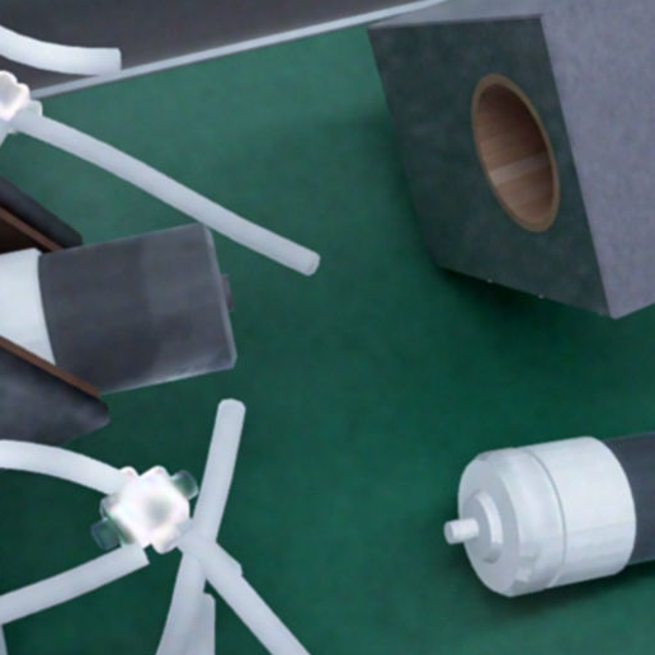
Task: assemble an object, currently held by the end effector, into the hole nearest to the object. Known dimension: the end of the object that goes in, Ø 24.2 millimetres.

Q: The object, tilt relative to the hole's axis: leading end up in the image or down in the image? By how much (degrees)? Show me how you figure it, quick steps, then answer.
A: Leading end at [231, 292]
30 mm back along its center line: [50, 329]
If it were straight, that would be at [58, 357]
The difference has a component of 29.5 px up in the image
At about 6.25 px/mm, that's 29.5 / 6.25 = 4.7 mm
Its tail end leans asin(4.7 / 30) = 9° that way, so its leading end points down in the image
Answer: Down, 9°
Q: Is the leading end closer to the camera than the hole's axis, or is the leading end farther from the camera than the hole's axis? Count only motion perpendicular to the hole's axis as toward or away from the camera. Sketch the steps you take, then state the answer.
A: Leading end at [231, 292], hole at [513, 154]
Gap along the axis ≈ 61.2 mm
Pushed straight in, it lands at [547, 172]
Its miss has a component of 25.7 px closer to the camera
Scale that way ≈ 2.5 px/mm
Offset = 25.7 / 2.5 = 10.3 mm
Answer: Closer
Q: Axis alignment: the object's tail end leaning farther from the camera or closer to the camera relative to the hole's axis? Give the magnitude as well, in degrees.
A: Farther, 13°
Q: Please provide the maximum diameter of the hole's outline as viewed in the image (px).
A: 145 px
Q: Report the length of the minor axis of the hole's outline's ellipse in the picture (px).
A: 64 px
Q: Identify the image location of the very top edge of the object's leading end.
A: [217, 226]
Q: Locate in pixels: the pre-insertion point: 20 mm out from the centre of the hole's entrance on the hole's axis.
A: [418, 189]
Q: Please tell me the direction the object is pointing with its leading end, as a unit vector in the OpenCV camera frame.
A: [0.98, -0.20, 0.07]
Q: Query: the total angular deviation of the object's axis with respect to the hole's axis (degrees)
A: 16°
